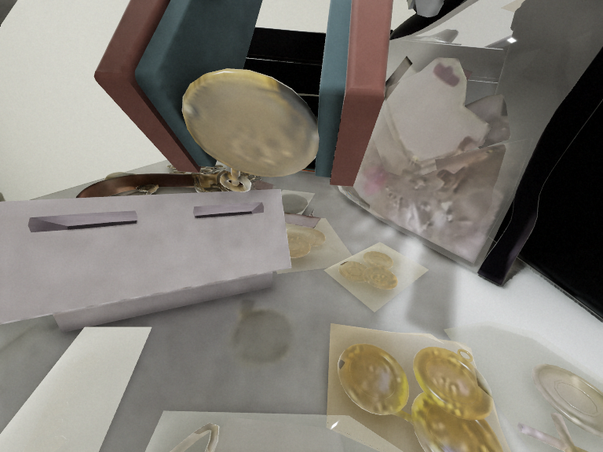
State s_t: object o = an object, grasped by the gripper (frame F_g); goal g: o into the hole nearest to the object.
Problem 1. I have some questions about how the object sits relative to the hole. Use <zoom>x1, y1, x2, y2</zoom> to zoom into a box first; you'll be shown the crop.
<zoom>90, 10, 320, 240</zoom>
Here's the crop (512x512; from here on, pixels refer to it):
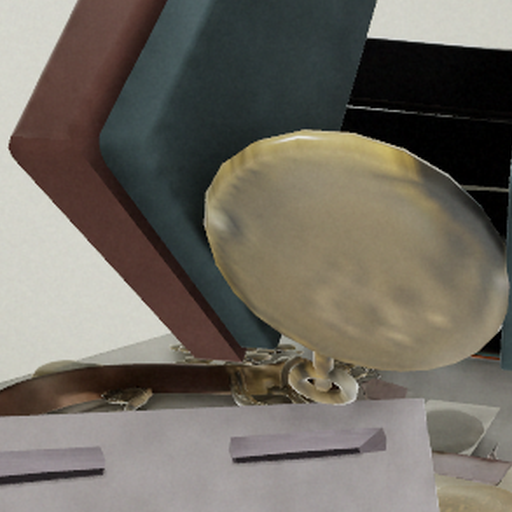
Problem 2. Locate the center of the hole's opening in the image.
(312, 444)
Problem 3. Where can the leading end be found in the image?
(318, 398)
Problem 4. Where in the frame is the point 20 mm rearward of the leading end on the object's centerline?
(361, 288)
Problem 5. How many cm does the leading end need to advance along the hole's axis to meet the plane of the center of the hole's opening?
Can't tell exactly from nearly end-on: probably 2.00 to 3.10 cm. A look from the side would help.
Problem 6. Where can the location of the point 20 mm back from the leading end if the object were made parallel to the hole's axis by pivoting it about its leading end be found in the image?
(356, 325)
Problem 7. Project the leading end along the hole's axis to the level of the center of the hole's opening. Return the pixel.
(295, 443)
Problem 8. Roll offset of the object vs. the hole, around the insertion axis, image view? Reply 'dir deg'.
cw 20.2
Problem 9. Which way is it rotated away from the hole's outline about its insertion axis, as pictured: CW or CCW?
CW
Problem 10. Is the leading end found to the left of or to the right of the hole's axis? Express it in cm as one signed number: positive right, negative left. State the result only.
-0.25
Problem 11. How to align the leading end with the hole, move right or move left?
right
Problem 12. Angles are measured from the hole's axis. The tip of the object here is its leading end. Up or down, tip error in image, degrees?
Down 8.5°
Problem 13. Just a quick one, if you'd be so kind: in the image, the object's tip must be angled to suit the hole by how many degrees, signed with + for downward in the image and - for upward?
-8.5°
